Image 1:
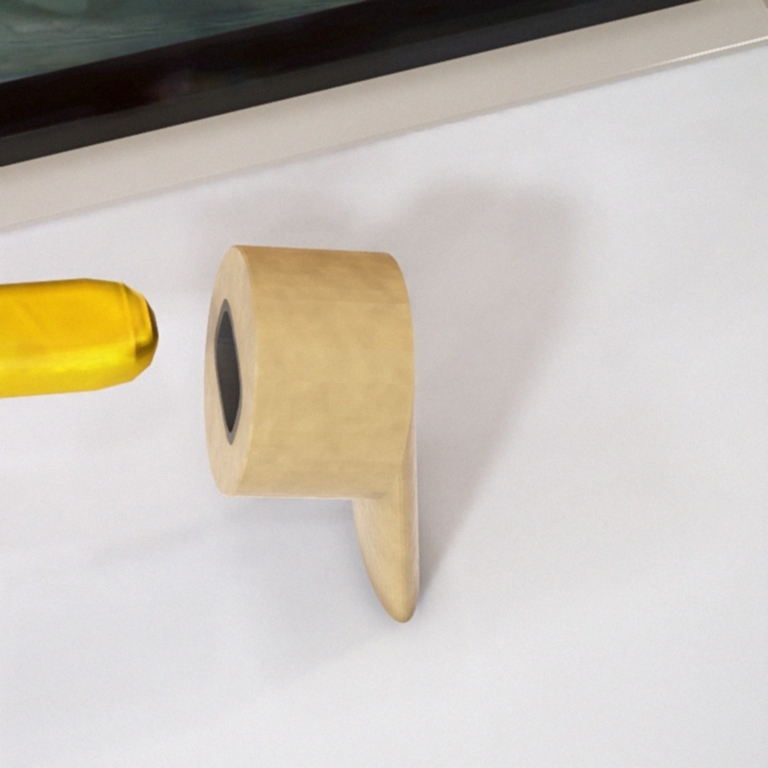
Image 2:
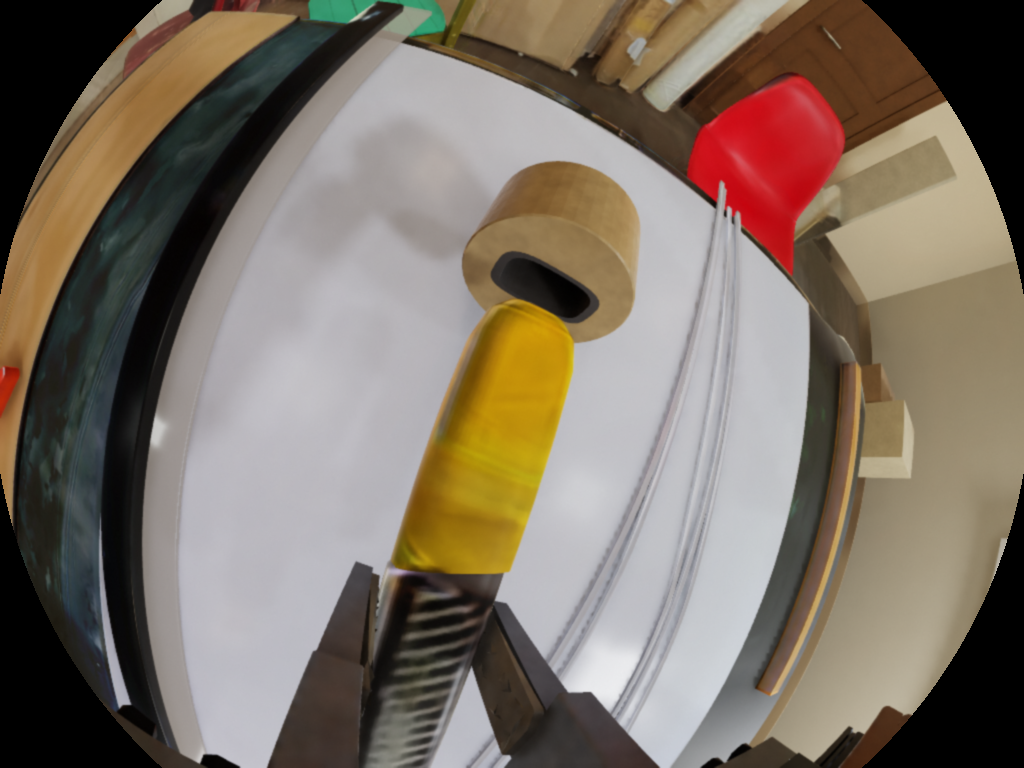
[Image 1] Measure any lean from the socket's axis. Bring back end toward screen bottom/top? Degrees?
Toward screen top, 7.0°
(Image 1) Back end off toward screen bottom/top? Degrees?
Toward screen bottom, 7.0°
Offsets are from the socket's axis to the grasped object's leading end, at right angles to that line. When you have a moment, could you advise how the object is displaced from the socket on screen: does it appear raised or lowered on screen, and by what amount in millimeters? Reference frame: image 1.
Raised, 9.2 mm
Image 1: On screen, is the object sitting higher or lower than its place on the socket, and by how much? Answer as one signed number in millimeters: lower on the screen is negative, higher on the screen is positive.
+9.2 mm
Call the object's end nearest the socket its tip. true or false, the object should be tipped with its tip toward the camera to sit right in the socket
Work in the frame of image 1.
false
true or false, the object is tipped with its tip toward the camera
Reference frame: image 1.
true
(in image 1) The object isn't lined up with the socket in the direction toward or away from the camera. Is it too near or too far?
Too near
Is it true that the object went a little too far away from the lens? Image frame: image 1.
No
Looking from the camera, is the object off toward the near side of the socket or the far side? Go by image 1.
Near side
